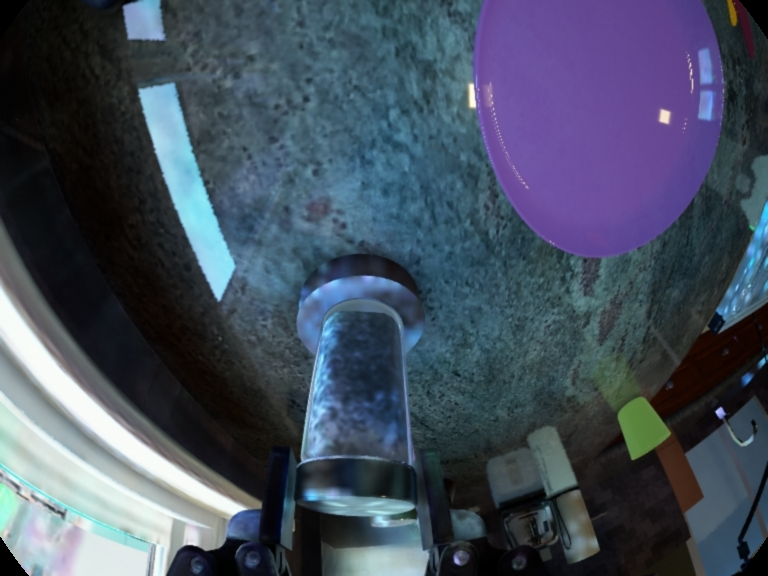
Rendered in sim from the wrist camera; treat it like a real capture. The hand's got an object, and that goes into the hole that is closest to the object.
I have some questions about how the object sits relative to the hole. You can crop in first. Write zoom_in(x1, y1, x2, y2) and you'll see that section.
zoom_in(150, 216, 510, 576)
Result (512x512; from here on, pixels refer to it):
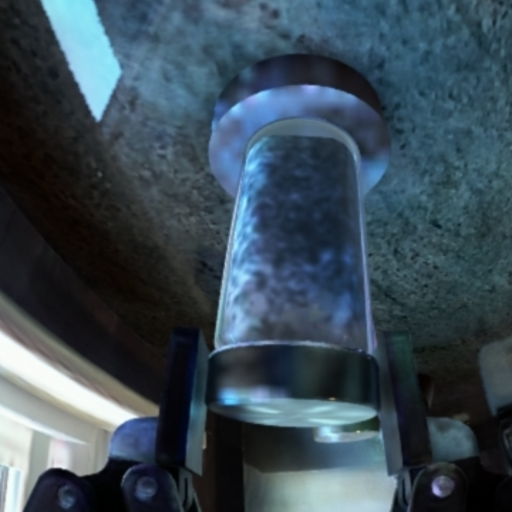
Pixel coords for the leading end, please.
(301, 155)
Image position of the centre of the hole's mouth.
(300, 160)
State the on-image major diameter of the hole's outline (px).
116 px
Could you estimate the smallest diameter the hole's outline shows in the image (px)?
82 px
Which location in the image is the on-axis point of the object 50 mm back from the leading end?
(296, 277)
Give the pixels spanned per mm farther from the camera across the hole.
1.8
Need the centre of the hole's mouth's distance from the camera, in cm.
17.3 cm
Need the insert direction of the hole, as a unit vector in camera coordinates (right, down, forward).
[-0.10, -0.62, 0.78]
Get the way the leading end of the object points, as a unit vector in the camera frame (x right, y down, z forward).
[-0.01, -0.64, 0.77]
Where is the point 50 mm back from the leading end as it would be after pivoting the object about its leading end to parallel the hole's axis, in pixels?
(310, 275)
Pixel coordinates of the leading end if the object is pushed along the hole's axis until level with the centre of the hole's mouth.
(301, 148)
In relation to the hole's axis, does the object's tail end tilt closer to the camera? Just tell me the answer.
No
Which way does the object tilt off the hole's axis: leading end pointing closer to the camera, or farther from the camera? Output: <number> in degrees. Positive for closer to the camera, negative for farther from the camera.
1.6
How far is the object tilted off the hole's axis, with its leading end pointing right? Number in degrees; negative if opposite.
4.8
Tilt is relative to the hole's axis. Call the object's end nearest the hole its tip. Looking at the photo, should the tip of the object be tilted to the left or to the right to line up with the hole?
To the left.
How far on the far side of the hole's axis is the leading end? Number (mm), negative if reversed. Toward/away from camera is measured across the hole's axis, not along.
-6.7
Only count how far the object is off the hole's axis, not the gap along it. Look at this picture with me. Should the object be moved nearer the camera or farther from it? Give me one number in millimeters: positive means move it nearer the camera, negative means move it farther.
-6.7 mm
